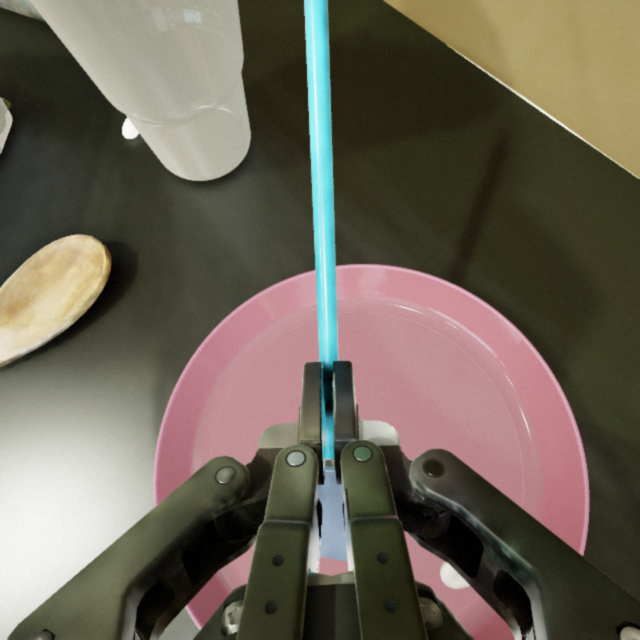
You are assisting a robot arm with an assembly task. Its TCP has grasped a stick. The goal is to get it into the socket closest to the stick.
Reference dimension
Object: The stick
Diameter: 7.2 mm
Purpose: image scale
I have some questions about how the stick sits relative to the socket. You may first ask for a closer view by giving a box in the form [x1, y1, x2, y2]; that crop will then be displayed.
[280, 380, 380, 480]
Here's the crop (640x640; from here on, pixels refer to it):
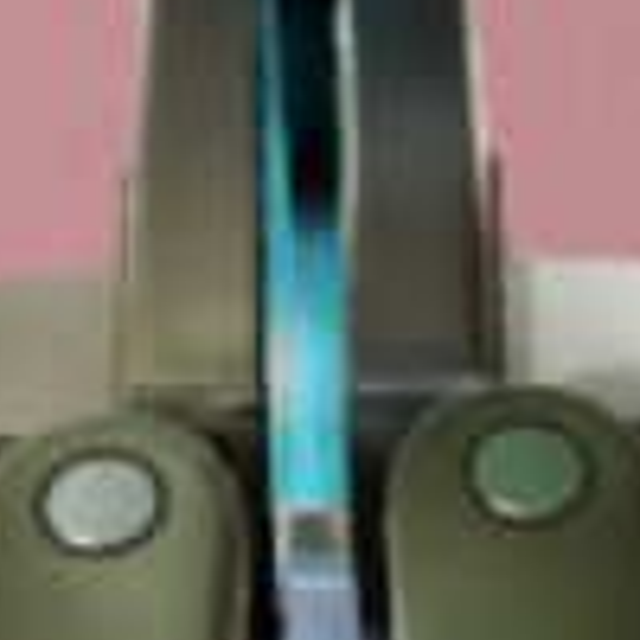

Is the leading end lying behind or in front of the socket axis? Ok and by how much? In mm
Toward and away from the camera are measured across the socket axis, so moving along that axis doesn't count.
Behind, 3.0 mm

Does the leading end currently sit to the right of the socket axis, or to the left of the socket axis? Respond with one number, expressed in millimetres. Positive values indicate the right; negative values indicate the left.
0.2

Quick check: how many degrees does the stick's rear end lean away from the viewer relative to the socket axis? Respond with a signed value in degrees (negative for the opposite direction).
-13

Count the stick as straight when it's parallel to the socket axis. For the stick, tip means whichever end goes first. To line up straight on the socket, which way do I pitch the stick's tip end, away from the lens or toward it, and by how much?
Toward the lens, 13°
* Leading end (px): (335, 481)
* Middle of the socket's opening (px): (333, 531)
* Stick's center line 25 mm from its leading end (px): (322, 108)
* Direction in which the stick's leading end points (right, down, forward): [0.04, 0.97, 0.25]
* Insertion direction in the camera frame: [0.03, 1.00, 0.03]
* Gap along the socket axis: 2.0 mm
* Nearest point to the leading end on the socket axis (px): (332, 498)
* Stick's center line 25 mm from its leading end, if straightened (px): (323, 79)
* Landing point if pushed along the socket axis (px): (336, 513)
